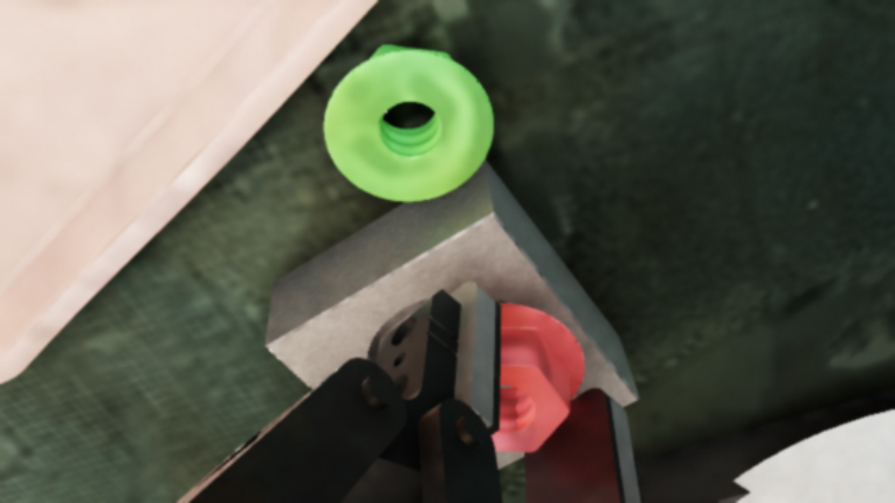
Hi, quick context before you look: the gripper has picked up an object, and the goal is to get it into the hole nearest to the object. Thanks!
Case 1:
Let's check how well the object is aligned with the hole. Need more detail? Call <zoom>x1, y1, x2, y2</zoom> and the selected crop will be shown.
<zoom>280, 93, 690, 503</zoom>
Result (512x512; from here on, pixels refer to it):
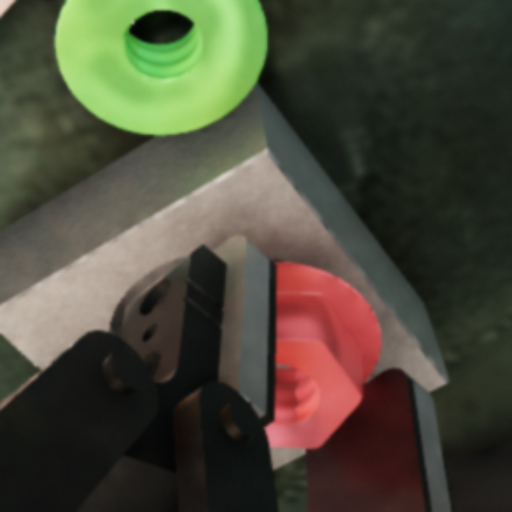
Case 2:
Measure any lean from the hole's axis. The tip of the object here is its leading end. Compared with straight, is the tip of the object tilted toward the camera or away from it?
The tip is tilted 2° away from the camera.
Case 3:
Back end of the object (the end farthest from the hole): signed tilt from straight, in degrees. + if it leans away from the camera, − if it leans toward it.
-2°
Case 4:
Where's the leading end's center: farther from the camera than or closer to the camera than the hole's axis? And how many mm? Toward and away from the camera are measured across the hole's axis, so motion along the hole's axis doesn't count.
Closer, 6 mm
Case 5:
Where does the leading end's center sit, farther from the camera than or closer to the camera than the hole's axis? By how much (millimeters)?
Closer, 6 mm
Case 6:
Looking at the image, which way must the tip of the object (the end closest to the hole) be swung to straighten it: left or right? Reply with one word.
left
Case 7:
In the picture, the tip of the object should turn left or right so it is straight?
left
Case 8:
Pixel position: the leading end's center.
[279, 339]
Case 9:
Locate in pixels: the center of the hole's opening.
[220, 337]
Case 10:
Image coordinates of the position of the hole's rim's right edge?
[330, 321]
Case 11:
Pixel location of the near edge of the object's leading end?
[270, 260]
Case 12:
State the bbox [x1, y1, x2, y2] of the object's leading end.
[180, 260, 380, 410]
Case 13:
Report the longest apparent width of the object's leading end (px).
200 px
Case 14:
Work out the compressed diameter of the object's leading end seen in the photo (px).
149 px
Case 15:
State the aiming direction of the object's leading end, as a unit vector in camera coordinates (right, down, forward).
[0.08, -0.57, 0.81]
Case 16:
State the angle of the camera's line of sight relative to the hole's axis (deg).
43 degrees
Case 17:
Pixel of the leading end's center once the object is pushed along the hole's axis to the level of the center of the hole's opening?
[273, 301]
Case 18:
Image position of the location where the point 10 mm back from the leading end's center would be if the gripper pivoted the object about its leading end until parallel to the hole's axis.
[287, 382]
